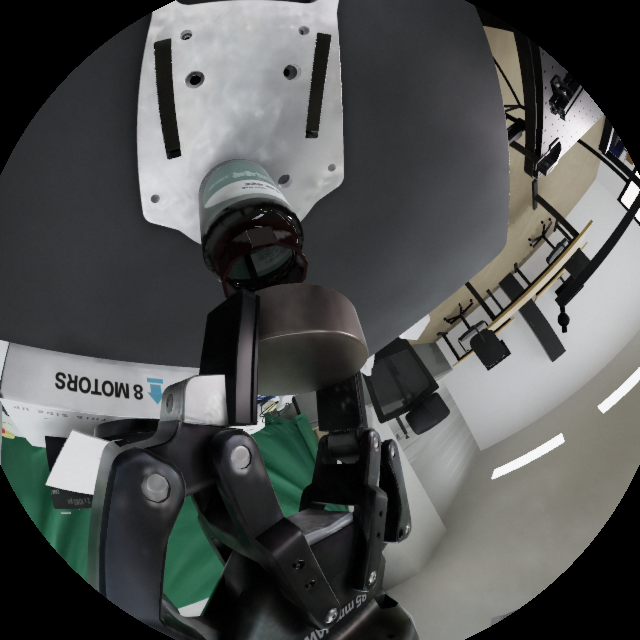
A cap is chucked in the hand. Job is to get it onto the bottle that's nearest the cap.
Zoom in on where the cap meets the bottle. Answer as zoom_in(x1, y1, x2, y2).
zoom_in(100, 120, 400, 420)
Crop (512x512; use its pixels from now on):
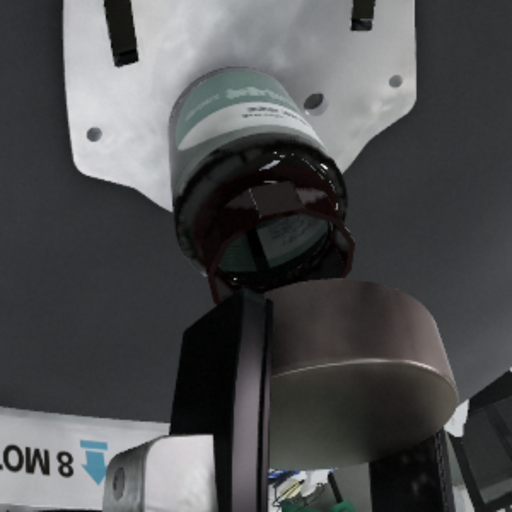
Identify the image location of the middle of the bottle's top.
(283, 271)
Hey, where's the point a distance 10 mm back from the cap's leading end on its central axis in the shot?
(328, 397)
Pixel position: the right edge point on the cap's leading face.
(437, 336)
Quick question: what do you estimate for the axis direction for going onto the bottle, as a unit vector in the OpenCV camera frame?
[-0.40, -0.79, 0.48]
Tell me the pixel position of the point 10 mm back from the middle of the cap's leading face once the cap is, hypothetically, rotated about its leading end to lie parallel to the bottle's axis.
(338, 396)
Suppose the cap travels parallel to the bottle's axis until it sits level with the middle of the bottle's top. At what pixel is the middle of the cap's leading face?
(277, 244)
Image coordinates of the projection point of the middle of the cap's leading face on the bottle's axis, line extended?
(327, 382)
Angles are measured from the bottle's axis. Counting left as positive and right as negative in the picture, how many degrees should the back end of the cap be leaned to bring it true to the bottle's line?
-13°
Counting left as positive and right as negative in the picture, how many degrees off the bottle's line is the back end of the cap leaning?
13°
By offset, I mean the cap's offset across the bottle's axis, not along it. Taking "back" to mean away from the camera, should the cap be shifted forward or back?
back
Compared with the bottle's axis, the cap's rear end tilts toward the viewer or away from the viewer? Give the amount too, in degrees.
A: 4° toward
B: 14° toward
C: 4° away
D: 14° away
A
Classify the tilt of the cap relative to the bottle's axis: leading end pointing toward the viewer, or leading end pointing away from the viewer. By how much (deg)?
away, 4°
